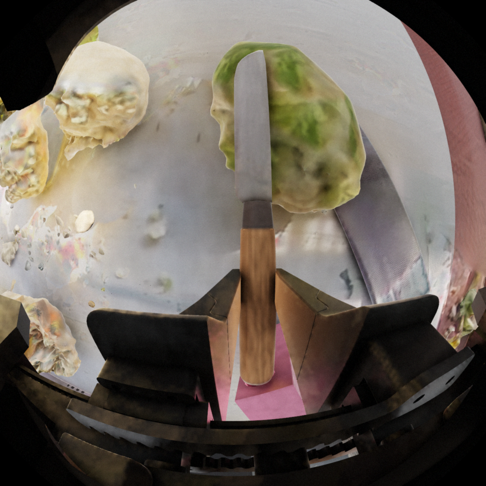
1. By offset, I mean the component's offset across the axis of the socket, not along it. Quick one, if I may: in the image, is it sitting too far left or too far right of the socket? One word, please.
left
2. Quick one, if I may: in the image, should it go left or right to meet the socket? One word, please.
right
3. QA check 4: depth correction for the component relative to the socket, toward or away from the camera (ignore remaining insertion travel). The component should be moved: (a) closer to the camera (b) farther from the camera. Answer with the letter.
b
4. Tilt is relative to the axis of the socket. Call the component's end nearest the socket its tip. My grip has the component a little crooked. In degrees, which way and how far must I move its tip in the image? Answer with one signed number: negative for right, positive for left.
-22°
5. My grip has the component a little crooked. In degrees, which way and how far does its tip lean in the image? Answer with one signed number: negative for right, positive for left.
22°
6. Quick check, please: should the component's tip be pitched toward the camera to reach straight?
Yes
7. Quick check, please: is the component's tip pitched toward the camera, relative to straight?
No
